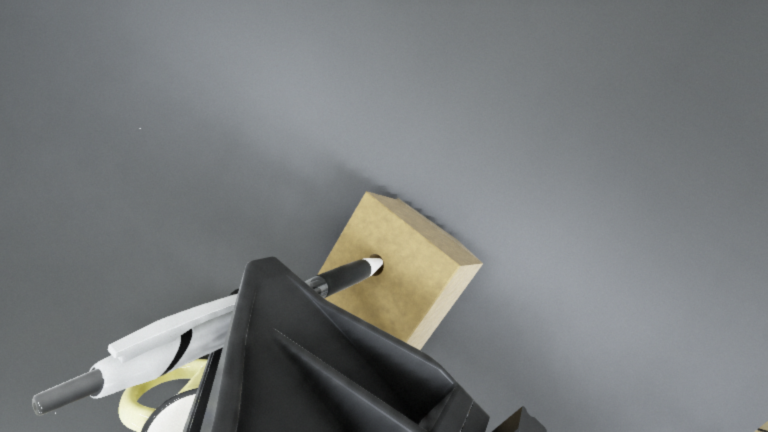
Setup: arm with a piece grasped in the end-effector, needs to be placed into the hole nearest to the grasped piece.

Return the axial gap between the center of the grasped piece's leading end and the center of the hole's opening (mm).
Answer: 2

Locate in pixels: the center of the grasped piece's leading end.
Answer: (380, 261)

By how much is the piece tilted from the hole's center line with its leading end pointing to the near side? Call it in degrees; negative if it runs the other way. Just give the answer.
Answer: -3

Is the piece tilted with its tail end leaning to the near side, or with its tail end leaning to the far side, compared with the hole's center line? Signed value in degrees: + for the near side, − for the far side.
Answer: 3

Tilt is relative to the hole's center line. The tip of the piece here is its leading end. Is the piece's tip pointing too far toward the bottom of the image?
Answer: No

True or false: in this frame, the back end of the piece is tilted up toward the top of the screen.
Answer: False

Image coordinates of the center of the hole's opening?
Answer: (374, 264)

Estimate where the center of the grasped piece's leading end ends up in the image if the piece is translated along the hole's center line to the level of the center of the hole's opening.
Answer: (382, 261)

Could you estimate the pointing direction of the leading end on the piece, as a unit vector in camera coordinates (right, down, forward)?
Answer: [0.48, -0.08, 0.87]

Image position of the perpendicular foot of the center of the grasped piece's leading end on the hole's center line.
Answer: (372, 265)

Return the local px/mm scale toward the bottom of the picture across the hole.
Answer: 1.7

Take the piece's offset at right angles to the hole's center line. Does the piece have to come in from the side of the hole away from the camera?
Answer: No

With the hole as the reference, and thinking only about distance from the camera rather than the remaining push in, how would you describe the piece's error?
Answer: Closer to the camera than the target

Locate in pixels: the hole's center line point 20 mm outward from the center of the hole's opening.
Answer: (353, 266)
